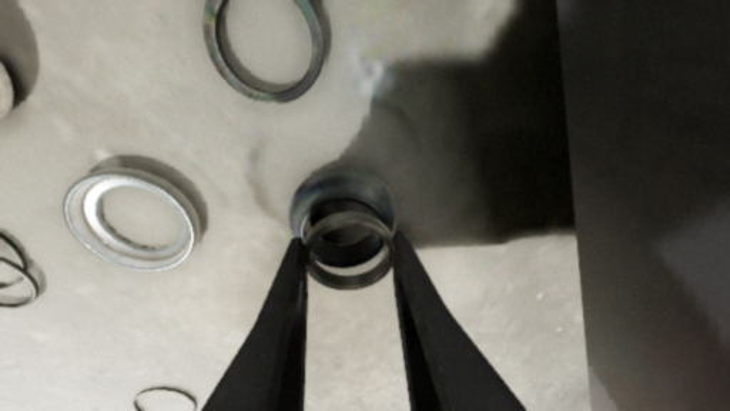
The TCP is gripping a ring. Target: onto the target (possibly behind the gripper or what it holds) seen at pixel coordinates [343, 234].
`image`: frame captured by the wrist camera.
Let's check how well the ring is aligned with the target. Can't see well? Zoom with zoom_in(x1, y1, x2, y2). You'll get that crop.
zoom_in(240, 120, 440, 320)
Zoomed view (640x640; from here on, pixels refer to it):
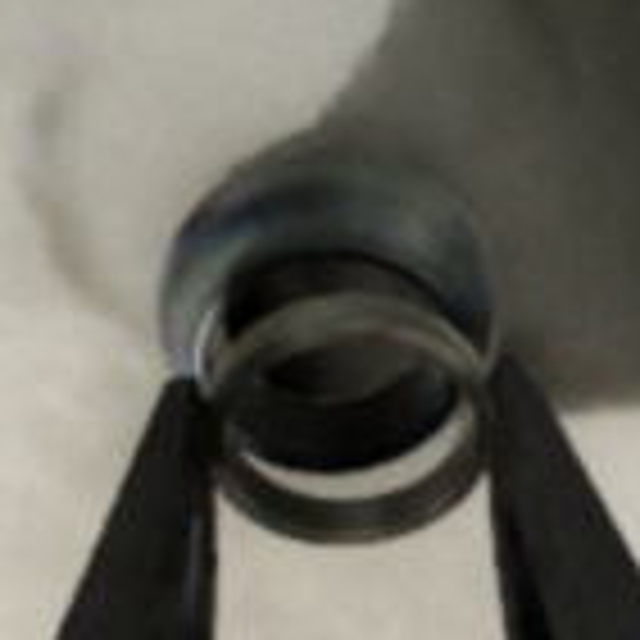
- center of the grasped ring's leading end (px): (349, 411)
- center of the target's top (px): (331, 367)
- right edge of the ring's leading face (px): (489, 404)
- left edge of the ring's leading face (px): (207, 420)
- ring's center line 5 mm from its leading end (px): (351, 439)
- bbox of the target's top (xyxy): [185, 235, 473, 479]
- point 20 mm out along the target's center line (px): (334, 472)
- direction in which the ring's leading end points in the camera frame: [-0.09, -0.52, 0.85]
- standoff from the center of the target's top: 5 mm
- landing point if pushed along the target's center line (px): (348, 390)
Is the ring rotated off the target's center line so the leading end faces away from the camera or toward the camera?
toward
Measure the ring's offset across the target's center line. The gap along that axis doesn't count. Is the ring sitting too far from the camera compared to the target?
Yes
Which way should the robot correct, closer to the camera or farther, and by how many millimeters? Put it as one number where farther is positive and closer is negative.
-4 mm
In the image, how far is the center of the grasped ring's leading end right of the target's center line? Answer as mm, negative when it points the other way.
2
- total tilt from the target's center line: 4 degrees
